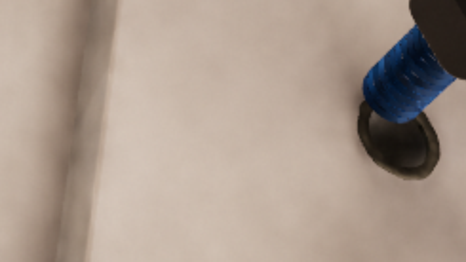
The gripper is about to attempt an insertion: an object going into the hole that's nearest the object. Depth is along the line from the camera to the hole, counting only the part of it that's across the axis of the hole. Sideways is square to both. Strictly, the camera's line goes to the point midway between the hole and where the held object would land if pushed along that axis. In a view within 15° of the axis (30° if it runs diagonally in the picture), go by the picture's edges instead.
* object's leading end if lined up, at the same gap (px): [409, 126]
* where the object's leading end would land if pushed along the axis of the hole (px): [380, 105]
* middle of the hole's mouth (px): [399, 136]
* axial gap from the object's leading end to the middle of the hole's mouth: 2 mm
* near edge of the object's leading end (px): [373, 111]
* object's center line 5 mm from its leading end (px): [411, 74]
